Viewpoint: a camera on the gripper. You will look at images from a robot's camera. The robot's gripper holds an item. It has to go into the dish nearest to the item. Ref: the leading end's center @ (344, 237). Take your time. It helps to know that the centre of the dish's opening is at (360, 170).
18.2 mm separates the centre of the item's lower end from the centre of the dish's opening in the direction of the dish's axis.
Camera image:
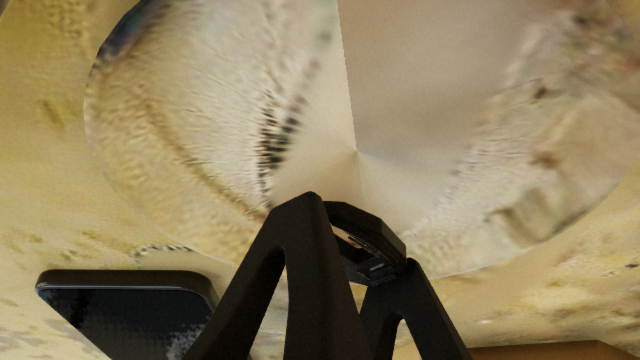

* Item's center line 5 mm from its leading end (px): (343, 253)
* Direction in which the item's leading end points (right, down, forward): [0.05, -0.80, 0.59]
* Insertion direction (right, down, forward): [0.05, -0.81, 0.59]
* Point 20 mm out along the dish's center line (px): (359, 233)
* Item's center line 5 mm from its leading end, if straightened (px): (343, 253)
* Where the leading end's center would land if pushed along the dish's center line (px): (346, 182)
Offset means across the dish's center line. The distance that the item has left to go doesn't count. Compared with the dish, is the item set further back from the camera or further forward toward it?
Further back
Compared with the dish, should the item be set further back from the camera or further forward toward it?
Further forward
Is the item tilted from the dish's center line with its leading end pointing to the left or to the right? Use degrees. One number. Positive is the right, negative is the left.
0
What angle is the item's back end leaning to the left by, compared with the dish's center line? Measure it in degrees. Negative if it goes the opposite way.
0
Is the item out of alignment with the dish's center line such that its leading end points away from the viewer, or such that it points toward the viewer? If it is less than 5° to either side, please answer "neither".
neither
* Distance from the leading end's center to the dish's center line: 6.7 mm
